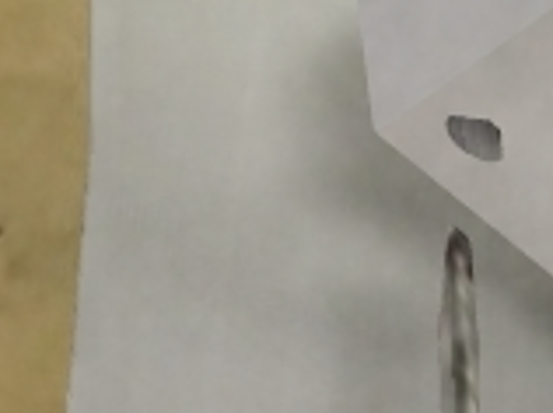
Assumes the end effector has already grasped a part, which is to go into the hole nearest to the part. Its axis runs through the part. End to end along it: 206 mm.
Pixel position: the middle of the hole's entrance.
(477, 136)

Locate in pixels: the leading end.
(458, 232)

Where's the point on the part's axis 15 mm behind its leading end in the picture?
(460, 347)

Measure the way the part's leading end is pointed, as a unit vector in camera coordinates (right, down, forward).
[-0.04, -0.84, 0.54]

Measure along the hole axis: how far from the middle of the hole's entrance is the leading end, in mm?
9.5 mm

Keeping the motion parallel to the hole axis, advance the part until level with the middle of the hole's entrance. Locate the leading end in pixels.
(447, 161)

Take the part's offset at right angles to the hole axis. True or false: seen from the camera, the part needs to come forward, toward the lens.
True

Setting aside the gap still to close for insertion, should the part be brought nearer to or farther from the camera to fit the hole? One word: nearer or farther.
nearer

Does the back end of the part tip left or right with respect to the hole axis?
left

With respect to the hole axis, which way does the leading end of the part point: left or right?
right

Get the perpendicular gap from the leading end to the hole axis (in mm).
4.2 mm
